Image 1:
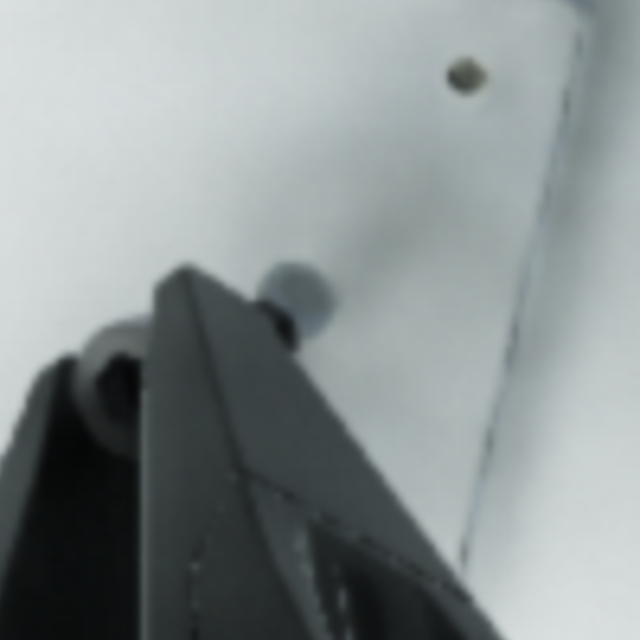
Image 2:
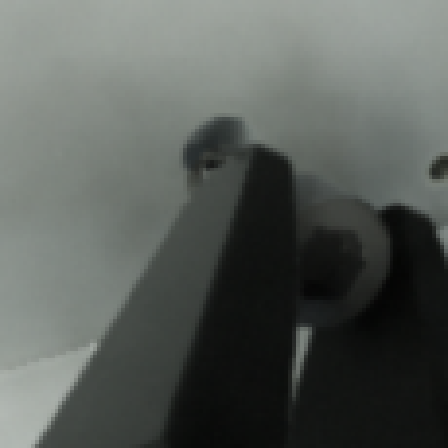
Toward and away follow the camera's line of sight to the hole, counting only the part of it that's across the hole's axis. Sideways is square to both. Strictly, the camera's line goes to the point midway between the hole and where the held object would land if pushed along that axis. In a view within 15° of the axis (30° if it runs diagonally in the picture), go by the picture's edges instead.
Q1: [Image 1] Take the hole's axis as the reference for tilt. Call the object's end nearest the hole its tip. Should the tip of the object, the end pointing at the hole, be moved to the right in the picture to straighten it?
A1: No
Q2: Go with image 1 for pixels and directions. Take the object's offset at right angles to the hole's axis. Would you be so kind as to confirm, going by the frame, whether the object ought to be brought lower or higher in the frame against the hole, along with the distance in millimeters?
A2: Higher, 2 mm
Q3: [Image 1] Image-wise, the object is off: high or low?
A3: Low
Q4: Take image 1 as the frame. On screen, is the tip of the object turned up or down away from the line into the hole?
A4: down
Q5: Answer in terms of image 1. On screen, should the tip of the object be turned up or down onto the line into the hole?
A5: up
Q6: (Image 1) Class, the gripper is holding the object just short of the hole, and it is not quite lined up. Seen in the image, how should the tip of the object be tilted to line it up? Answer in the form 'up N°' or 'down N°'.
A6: up 6.2°
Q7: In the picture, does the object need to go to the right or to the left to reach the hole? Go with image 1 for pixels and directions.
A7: It needs to go to the right.
